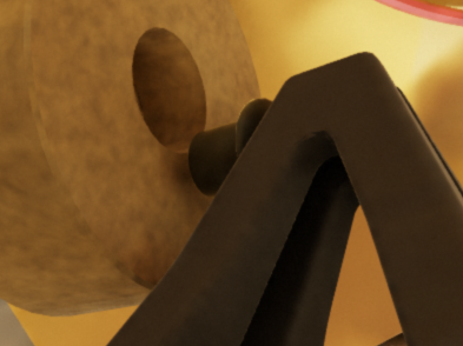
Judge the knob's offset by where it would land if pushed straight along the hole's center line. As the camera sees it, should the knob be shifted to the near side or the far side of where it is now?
the far side

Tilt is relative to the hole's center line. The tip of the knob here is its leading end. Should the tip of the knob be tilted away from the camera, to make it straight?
No

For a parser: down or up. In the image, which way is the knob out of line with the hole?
down

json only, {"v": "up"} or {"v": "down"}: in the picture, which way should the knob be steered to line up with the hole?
{"v": "up"}
